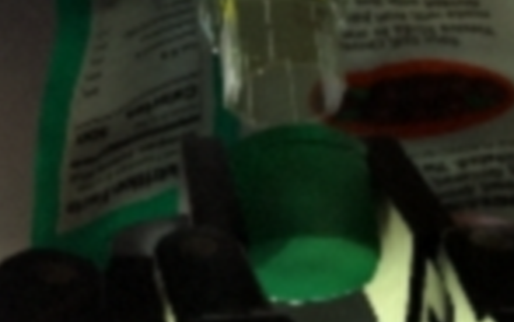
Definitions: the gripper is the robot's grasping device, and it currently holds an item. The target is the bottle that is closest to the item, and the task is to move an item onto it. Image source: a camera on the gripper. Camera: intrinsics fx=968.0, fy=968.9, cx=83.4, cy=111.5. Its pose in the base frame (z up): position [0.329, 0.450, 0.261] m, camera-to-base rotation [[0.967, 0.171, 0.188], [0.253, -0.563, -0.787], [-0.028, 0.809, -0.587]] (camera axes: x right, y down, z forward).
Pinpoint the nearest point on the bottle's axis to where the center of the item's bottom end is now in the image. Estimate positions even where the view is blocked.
(290, 142)

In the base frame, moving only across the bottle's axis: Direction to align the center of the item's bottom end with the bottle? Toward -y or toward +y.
+y

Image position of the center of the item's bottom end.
(293, 164)

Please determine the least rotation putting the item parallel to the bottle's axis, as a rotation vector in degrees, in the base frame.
[0, 0, 0]

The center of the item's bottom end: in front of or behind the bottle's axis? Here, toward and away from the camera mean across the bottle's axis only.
Behind

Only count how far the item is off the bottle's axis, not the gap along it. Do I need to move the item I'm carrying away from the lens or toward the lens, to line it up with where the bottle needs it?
I need to move it toward the lens.

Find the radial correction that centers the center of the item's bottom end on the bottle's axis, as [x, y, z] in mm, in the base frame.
[-3.2, 6.1, 0.0]

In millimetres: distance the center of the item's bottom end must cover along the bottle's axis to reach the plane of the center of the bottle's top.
9 mm

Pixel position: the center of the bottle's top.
(285, 97)

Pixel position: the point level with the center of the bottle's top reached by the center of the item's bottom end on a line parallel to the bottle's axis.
(288, 120)

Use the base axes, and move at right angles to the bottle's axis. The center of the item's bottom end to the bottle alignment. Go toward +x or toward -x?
-x

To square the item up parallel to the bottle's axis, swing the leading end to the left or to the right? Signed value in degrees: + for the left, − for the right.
0
